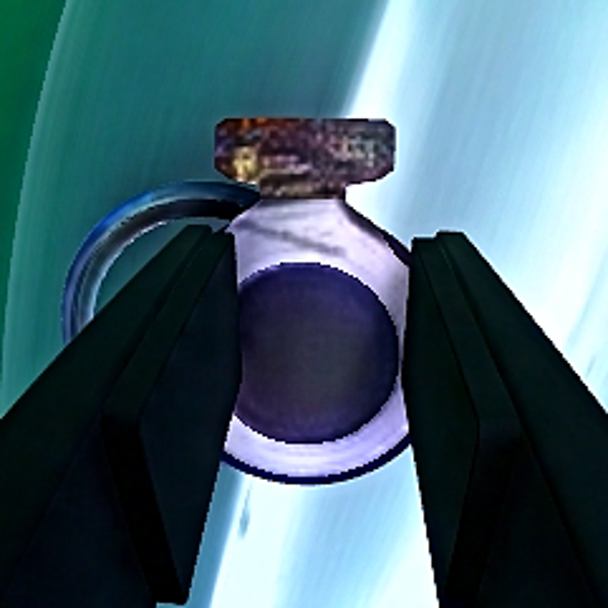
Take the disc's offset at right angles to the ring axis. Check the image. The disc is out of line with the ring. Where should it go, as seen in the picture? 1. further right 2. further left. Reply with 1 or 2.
2
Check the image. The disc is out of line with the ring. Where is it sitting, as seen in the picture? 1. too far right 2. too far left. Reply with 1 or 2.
1
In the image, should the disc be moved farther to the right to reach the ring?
No
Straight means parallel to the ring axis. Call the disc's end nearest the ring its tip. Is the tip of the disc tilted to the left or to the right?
The tip is tilted to the right.
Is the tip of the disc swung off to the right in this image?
Yes.
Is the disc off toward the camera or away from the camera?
toward the camera
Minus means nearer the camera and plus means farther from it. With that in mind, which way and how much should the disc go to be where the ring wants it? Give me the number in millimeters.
+10.4 mm
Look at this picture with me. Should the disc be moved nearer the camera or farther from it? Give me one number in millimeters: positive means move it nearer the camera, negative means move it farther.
-10.4 mm
